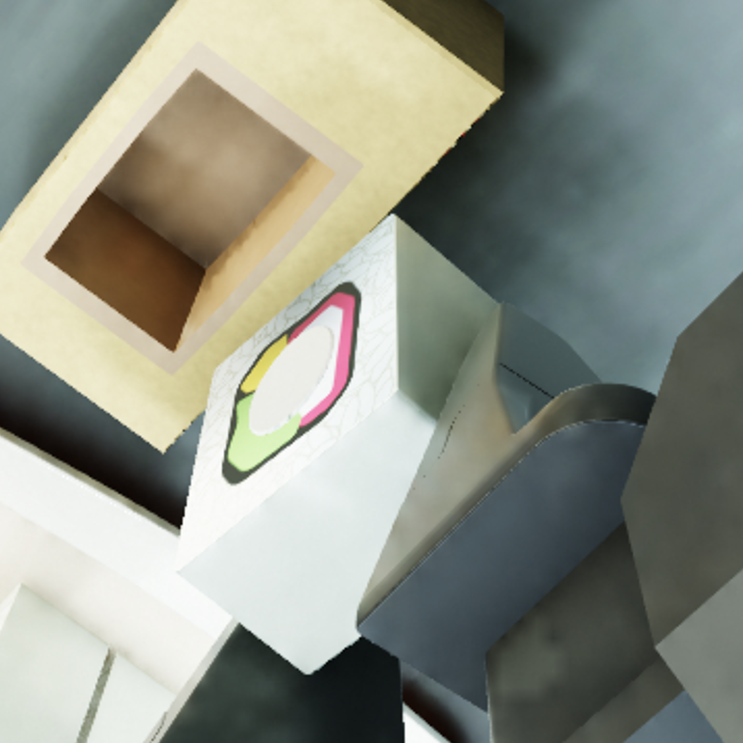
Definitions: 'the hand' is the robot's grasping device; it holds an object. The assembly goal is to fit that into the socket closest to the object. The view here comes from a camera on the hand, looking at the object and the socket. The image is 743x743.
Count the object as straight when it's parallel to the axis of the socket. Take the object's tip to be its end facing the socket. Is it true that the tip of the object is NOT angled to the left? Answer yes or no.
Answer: no
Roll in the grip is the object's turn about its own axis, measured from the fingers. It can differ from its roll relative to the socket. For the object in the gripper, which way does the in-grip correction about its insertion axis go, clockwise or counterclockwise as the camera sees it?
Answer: counterclockwise
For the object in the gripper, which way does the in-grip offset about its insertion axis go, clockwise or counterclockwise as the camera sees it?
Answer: clockwise
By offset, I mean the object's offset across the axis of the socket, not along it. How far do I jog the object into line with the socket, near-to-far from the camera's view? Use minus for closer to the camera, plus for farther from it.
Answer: -8.0 mm
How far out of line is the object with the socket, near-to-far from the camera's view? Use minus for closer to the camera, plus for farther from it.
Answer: +8.0 mm
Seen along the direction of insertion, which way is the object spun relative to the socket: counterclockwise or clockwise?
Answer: It's spun clockwise.
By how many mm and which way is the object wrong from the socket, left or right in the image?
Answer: 28.6 mm right
